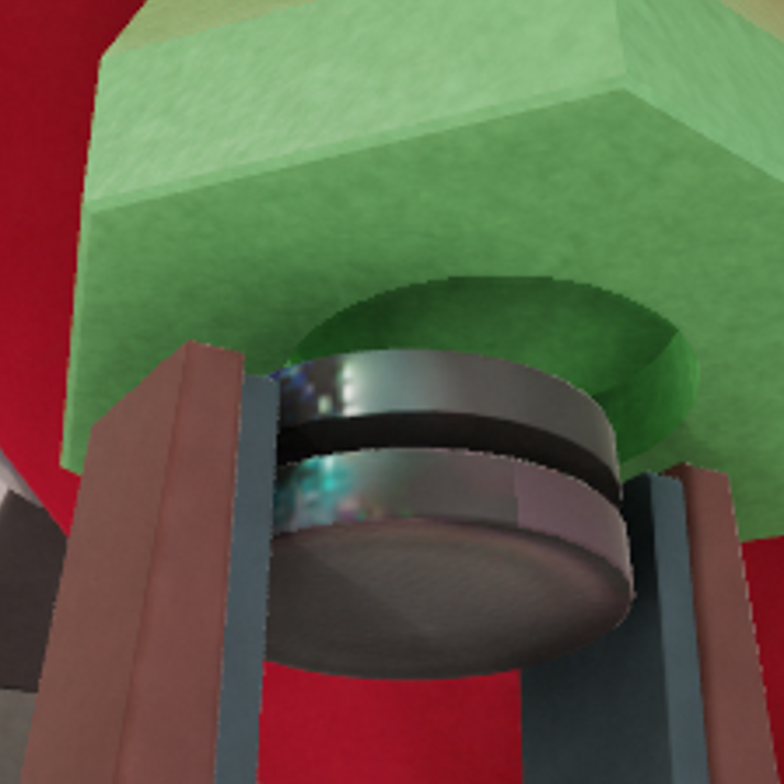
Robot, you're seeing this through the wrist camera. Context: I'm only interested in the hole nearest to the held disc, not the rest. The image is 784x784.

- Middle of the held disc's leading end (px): (404, 447)
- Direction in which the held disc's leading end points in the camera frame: [0.02, -0.76, 0.65]
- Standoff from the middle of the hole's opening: 8 mm
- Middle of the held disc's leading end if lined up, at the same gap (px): (494, 480)
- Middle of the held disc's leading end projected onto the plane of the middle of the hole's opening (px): (401, 358)
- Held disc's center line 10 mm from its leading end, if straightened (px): (408, 567)

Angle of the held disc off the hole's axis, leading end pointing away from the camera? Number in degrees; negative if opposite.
-3

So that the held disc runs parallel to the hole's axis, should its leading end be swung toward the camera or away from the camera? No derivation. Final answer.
Away

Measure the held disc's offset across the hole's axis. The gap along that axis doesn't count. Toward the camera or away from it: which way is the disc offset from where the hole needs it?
Toward

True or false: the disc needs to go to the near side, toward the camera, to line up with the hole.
False

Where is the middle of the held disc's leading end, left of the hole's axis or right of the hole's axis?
Left

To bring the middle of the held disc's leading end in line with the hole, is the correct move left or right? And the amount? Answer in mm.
7 mm right
